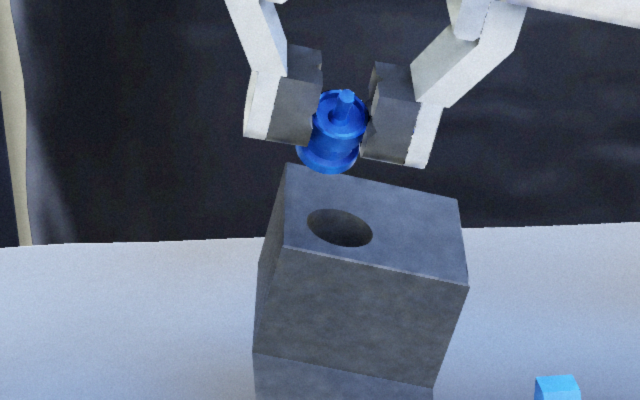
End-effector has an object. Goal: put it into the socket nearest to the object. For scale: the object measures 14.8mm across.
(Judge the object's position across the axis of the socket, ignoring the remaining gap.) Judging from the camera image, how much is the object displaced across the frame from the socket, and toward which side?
8.3 mm toward the left
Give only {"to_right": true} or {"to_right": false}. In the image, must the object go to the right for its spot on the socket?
{"to_right": true}
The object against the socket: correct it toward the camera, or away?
toward the camera
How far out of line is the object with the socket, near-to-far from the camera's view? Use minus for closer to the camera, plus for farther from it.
+4.1 mm
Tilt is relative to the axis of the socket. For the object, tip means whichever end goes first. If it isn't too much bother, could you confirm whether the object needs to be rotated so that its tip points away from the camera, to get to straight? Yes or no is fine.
No
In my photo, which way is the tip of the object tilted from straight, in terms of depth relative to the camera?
Away from the camera
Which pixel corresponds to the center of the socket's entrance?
x=339, y=227
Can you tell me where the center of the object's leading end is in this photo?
x=326, y=149
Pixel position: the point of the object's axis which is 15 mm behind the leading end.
x=339, y=113
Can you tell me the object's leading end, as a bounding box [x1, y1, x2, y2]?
[295, 123, 357, 175]
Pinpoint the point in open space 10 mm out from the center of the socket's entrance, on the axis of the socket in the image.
x=350, y=192
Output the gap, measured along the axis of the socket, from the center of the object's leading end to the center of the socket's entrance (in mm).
16.9
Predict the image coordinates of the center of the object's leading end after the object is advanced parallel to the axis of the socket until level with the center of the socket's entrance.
x=308, y=209
